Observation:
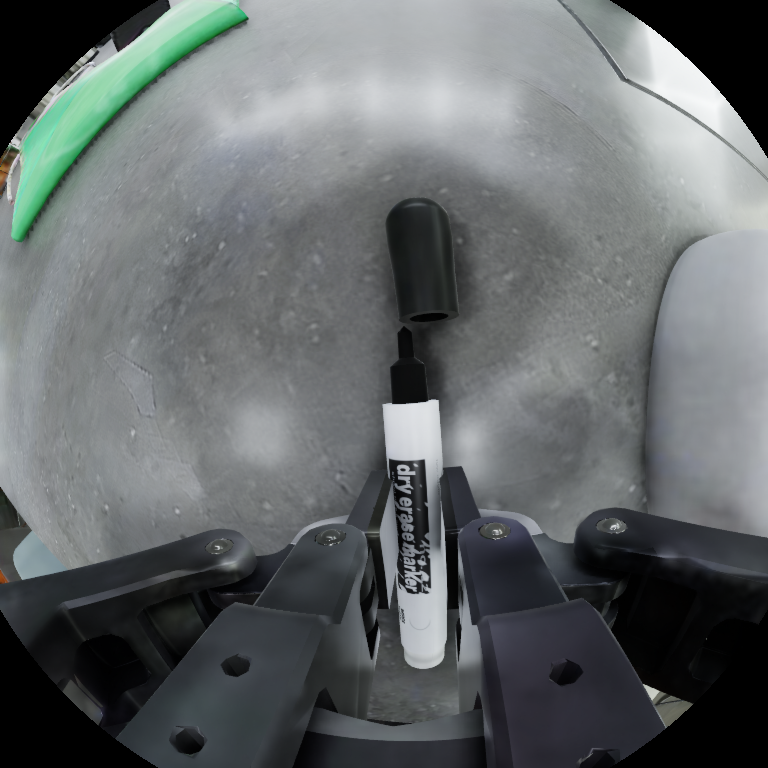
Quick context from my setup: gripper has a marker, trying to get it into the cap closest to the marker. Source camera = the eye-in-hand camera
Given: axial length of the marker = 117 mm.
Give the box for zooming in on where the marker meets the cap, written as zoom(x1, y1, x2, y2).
zoom(300, 270, 480, 450)
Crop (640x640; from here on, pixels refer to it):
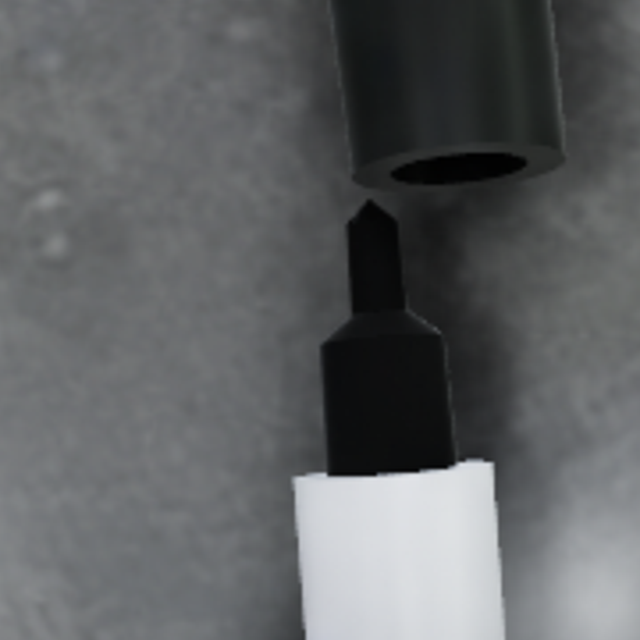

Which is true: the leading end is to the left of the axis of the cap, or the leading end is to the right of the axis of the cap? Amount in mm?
left, 7.0 mm

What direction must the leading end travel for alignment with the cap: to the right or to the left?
right

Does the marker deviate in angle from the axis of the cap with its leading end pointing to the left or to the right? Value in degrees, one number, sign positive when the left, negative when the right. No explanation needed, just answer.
0

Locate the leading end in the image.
(369, 198)

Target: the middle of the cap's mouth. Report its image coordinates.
(458, 169)

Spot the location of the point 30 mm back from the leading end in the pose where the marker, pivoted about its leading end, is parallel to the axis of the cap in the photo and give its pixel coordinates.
(401, 587)

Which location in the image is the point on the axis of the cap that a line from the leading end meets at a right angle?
(460, 186)

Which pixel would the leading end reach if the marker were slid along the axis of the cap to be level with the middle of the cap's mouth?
(367, 181)
